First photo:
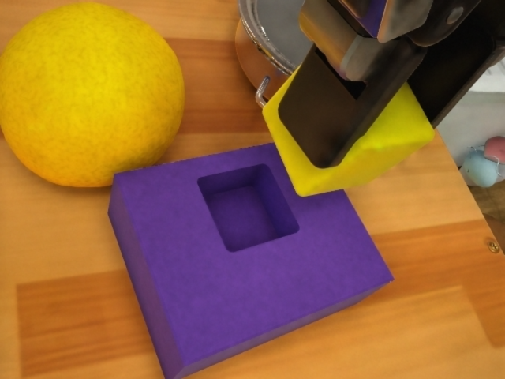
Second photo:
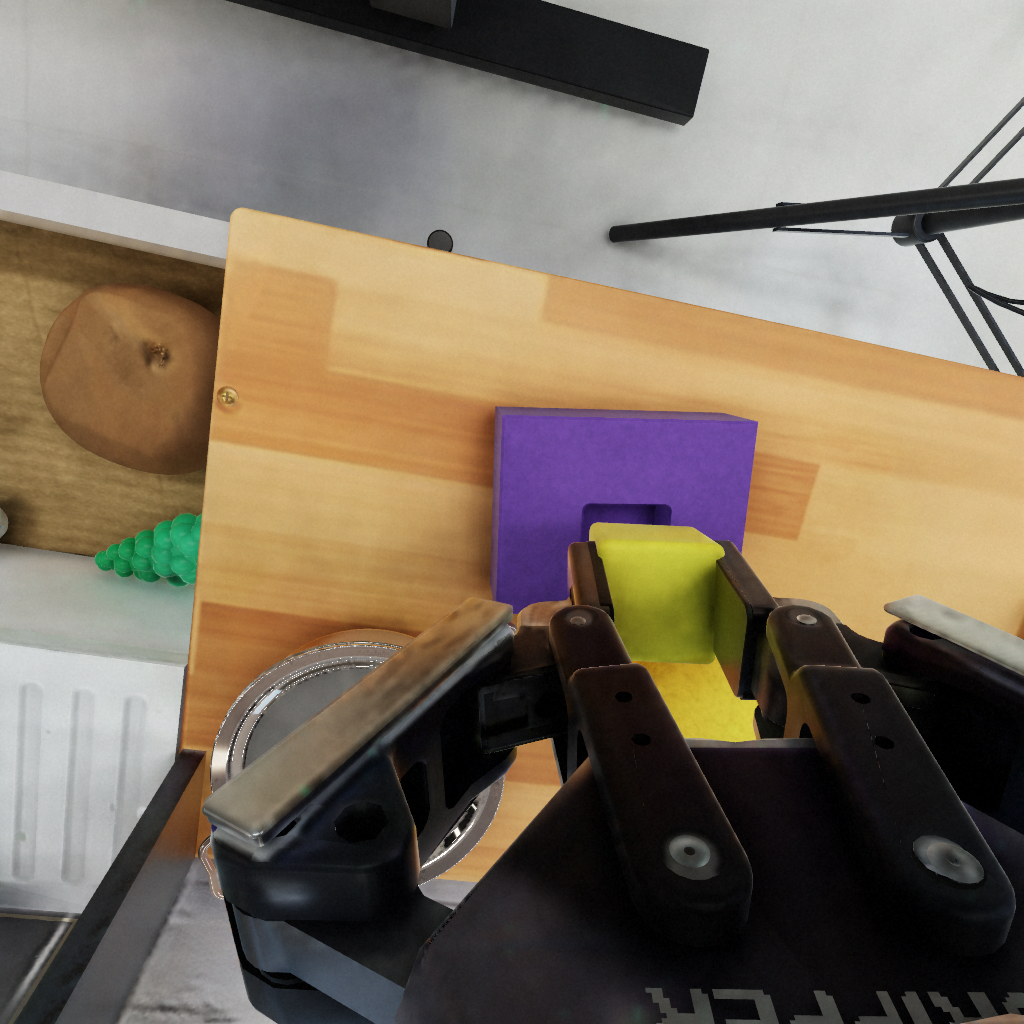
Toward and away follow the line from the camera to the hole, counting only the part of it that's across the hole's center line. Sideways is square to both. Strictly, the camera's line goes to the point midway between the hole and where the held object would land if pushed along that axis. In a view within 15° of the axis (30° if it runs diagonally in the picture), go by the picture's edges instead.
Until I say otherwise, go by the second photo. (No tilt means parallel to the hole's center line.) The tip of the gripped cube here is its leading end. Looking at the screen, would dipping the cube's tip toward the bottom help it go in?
No

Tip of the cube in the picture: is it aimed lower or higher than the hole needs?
lower

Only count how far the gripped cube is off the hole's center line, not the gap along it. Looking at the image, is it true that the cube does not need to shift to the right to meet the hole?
No

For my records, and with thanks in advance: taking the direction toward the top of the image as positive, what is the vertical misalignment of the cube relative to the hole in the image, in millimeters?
+4 mm

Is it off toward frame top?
Yes

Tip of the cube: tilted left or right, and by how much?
Right by 8°

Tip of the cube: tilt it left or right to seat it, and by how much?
Left by 8°
